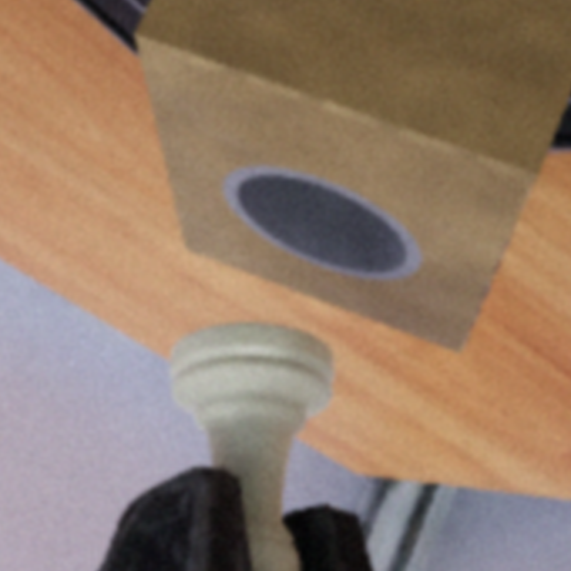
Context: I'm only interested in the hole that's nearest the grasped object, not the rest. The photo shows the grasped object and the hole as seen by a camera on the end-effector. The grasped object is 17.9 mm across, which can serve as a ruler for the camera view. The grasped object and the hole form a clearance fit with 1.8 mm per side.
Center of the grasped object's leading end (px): (252, 354)
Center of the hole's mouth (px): (320, 226)
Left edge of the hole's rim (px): (237, 189)
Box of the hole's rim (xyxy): [237, 175, 407, 271]
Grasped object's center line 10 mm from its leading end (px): (250, 441)
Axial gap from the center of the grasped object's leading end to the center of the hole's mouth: 19.2 mm
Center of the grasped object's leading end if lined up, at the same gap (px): (257, 370)
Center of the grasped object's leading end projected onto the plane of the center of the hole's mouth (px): (318, 204)
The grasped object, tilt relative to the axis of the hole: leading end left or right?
Left
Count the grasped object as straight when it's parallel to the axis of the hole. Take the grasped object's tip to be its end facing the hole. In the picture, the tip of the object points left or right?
left
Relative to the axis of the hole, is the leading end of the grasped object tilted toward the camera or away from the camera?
Away
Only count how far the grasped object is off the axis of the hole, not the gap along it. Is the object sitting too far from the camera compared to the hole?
No
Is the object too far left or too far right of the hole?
left
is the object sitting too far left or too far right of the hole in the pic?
too far left
